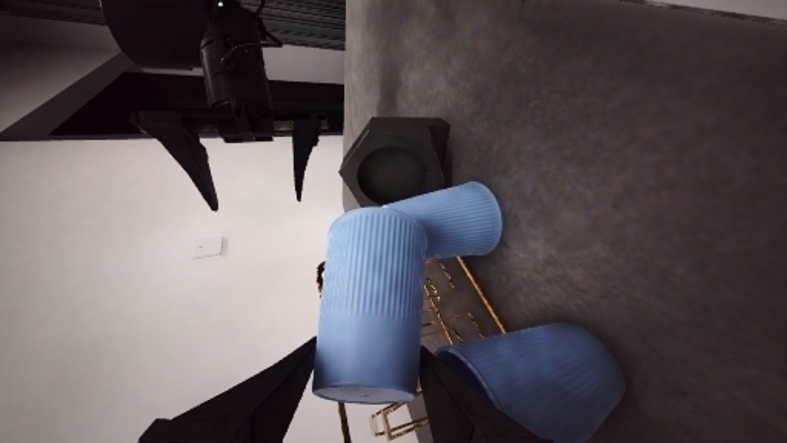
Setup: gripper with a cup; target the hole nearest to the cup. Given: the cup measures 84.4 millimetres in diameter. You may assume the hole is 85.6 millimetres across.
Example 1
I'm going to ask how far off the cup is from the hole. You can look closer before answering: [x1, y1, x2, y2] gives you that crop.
[110, 33, 520, 443]
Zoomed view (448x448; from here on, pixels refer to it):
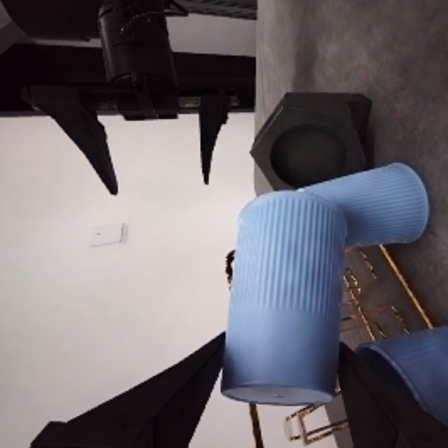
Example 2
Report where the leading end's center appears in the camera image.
(292, 229)
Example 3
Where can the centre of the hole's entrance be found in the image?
(308, 160)
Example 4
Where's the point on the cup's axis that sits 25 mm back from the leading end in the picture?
(290, 256)
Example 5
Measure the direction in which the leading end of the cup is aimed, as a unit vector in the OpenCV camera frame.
[0.02, -0.71, 0.70]
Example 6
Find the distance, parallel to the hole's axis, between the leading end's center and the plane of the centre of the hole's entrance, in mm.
Hard to tell at this size: about 99 to 130 mm. A closer look would help.
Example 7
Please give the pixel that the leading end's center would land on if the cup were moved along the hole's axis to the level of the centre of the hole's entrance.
(300, 154)
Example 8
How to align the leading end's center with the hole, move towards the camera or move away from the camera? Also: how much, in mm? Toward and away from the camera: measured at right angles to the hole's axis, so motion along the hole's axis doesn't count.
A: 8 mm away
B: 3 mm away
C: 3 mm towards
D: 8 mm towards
A
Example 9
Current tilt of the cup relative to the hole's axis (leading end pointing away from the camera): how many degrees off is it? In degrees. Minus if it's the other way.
-2
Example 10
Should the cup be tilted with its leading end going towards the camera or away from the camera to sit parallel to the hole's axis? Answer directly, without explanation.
away
